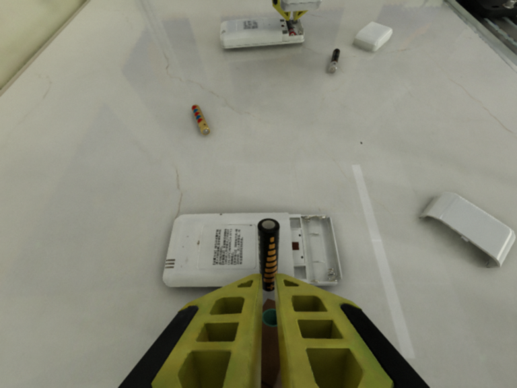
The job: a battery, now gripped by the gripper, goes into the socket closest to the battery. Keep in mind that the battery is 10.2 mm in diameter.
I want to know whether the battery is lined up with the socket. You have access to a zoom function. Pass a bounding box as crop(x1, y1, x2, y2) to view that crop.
crop(190, 200, 350, 360)
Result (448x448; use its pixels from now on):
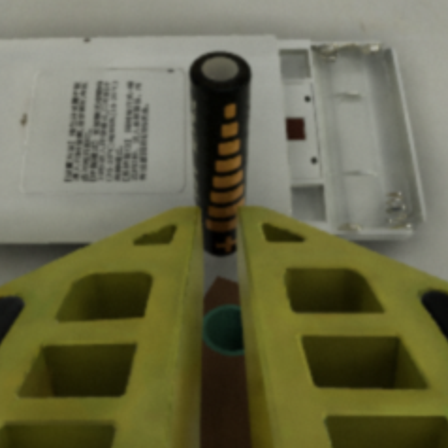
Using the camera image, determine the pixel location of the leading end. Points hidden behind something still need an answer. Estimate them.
(220, 237)
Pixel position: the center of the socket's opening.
(231, 328)
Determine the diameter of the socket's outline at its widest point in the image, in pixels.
52 px
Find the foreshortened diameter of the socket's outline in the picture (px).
42 px
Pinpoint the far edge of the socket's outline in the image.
(231, 308)
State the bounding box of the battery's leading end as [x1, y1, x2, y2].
[196, 215, 244, 261]
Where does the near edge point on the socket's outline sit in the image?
(232, 351)
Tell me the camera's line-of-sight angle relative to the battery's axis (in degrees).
33 degrees
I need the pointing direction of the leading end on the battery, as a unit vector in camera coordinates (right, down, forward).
[0.03, 0.87, 0.50]
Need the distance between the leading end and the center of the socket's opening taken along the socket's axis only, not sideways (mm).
20.6 mm
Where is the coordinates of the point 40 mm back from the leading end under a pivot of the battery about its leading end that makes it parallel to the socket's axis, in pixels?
(216, 47)
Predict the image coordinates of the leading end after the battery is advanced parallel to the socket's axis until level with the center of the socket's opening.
(221, 328)
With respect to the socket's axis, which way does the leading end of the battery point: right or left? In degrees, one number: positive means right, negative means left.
-1
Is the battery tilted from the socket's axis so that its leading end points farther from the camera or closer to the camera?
Farther
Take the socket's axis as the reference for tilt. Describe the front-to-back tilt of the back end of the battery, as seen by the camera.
Leaning toward the camera
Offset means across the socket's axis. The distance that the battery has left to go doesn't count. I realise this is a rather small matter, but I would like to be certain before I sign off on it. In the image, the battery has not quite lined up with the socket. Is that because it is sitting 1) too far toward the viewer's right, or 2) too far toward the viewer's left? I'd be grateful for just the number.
2
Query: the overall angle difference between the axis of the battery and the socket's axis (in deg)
24 degrees
